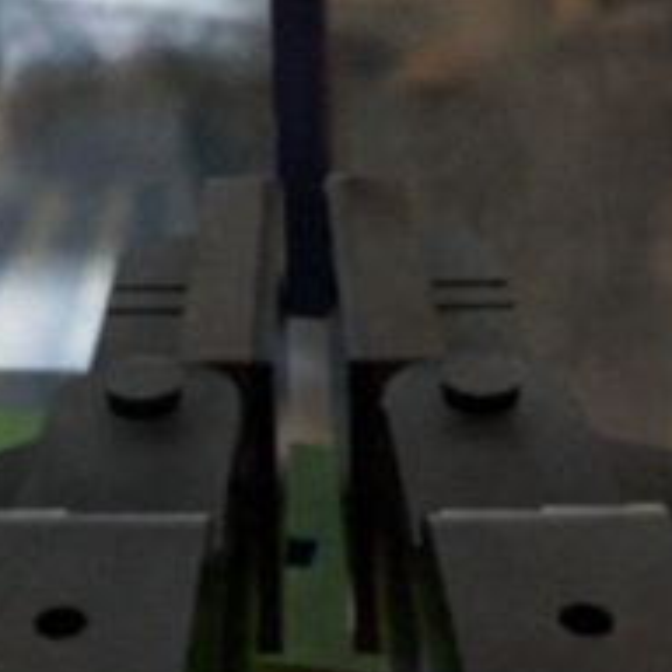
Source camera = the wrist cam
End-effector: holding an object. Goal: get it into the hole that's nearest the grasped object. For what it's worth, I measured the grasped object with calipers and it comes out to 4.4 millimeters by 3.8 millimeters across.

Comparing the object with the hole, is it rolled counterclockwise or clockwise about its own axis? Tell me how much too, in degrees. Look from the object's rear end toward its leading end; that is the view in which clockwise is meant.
Hard to tell from this view: somewhere between 24° clockwise and 5° counterclockwise. I'd look again from closer, or from another side.

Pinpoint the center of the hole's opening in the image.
(287, 551)

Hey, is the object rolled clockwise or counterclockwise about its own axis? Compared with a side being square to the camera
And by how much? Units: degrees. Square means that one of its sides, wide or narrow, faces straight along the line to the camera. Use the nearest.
Hard to tell from this view: probably between 20° clockwise and 9° counterclockwise. I'd look again from closer, or from another side.

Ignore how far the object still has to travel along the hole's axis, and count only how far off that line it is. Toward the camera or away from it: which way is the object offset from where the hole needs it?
Toward

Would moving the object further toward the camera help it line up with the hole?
No

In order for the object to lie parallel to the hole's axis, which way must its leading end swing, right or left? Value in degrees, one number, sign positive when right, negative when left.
-1

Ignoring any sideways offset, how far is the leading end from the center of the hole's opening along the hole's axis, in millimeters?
25 mm

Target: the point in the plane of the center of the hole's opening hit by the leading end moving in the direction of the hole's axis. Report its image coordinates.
(310, 568)

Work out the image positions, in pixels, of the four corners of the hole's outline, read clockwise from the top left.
(265, 533), (319, 540), (310, 569), (254, 562)

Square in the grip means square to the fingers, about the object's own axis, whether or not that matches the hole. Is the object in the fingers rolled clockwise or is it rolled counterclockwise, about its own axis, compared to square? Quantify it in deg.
Unclear from this view: probably between 20° clockwise and 9° counterclockwise. A closer look or another angle would help.

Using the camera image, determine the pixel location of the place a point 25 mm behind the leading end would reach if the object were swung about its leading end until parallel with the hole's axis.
(302, 37)

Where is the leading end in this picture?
(306, 310)

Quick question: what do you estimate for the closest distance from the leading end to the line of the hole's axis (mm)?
3 mm
